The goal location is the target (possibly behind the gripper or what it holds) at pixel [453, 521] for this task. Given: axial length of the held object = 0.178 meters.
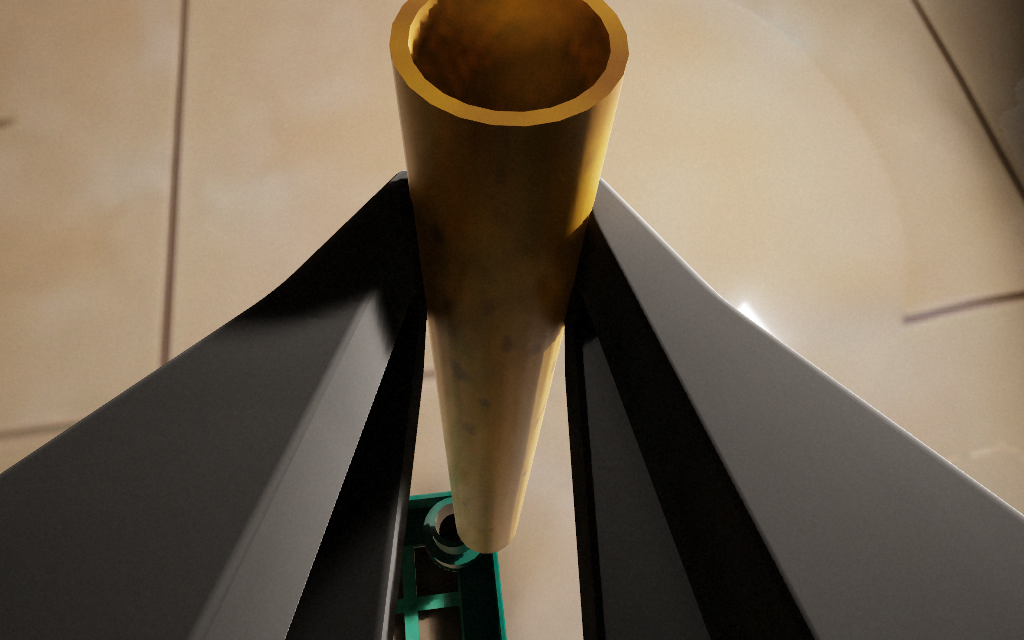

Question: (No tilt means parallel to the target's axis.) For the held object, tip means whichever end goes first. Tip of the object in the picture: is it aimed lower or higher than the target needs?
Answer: lower

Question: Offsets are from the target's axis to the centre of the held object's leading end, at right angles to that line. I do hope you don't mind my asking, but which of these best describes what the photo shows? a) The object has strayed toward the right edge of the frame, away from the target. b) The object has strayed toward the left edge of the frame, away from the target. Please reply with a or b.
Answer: a

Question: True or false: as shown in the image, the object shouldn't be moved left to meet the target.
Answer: False
